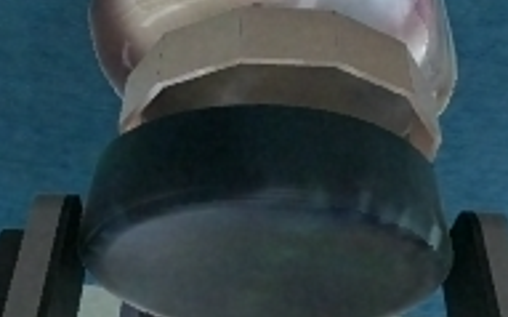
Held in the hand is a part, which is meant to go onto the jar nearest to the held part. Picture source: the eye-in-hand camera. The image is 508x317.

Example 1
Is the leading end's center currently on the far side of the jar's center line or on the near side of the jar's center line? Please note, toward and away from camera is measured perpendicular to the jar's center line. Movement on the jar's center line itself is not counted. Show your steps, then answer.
Leading end at (264, 202), jar at (278, 155)
Gap along the axis ≈ 7.0 mm
Pushed straight on, it lands at (264, 169)
Its miss has a component of 13.8 px to the far side
Scale that way ≈ 2.64 px/mm
Offset = 13.8 / 2.64 = 5.2 mm
Final answer: Far side
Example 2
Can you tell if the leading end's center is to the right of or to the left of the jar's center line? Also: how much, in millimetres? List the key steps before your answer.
Leading end at (264, 202), jar at (278, 155)
Gap along the axis ≈ 7.0 mm
Pushed straight on, it lands at (264, 169)
Its miss has a component of 13.2 px left
Scale that way ≈ 5.13 px/mm
Offset = 13.2 / 5.13 = 2.6 mm
Final answer: 2.6 mm left
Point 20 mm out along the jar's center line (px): (278, 260)
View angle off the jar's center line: 60 degrees
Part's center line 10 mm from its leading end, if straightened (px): (264, 255)
